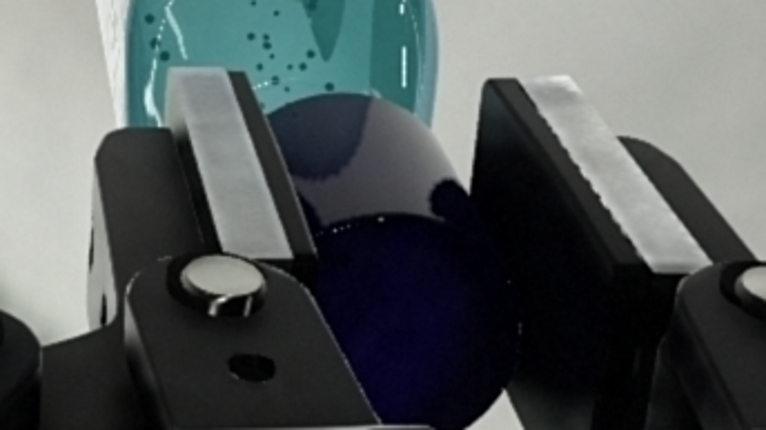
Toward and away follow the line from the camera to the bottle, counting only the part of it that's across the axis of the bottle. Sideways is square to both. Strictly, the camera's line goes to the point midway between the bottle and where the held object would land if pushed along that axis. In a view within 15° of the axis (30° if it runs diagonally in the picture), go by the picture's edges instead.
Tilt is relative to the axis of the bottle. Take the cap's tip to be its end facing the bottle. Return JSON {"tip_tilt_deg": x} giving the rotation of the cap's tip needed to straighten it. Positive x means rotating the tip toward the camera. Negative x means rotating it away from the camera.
{"tip_tilt_deg": 7}
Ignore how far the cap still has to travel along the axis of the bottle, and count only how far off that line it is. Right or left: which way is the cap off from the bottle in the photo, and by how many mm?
Right, 2.0 mm
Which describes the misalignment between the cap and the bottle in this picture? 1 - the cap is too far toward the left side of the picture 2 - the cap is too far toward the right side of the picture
2
